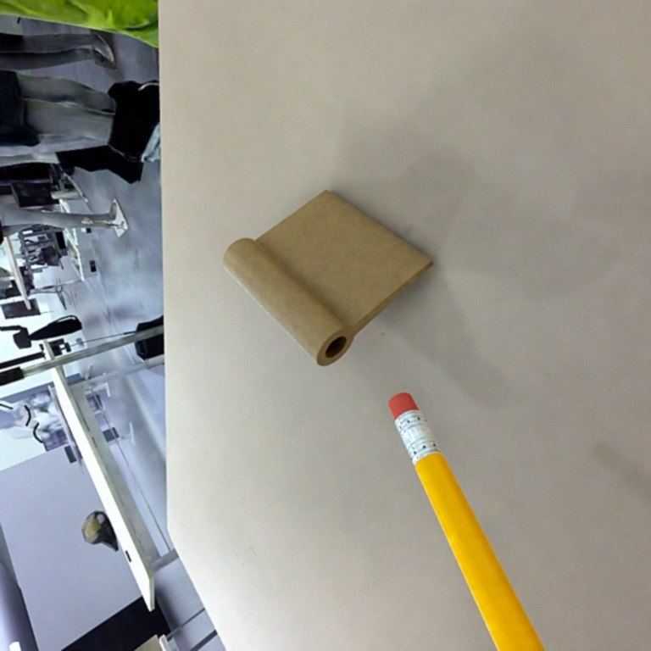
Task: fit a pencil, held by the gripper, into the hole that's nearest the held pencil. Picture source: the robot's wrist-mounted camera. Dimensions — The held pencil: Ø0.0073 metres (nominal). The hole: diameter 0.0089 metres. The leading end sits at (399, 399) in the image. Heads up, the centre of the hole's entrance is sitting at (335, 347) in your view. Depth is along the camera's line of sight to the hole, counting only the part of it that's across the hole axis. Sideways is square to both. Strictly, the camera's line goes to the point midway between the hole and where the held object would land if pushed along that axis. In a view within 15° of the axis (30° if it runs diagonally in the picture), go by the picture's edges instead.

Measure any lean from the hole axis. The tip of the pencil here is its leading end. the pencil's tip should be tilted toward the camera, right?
yes
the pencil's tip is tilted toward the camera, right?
no
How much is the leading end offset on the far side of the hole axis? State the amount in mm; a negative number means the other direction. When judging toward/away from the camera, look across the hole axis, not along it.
-8.8
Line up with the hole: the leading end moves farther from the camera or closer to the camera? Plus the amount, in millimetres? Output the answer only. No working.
farther, 8.8 mm
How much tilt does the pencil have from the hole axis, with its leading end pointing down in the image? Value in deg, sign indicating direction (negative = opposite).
-18
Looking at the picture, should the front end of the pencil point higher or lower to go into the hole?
lower
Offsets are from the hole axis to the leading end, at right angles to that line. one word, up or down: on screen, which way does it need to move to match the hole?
down
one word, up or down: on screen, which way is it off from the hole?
up
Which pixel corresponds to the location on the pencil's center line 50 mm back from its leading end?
(507, 621)
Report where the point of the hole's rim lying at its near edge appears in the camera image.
(331, 342)
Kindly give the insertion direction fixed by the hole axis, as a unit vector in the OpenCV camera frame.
[-0.63, -0.59, 0.50]
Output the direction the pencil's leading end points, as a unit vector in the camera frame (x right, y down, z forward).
[-0.25, -0.65, 0.72]
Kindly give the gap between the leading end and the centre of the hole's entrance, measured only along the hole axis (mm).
28.7 mm
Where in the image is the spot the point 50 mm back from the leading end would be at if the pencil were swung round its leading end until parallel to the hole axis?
(577, 568)
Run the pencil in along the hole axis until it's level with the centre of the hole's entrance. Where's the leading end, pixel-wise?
(330, 334)
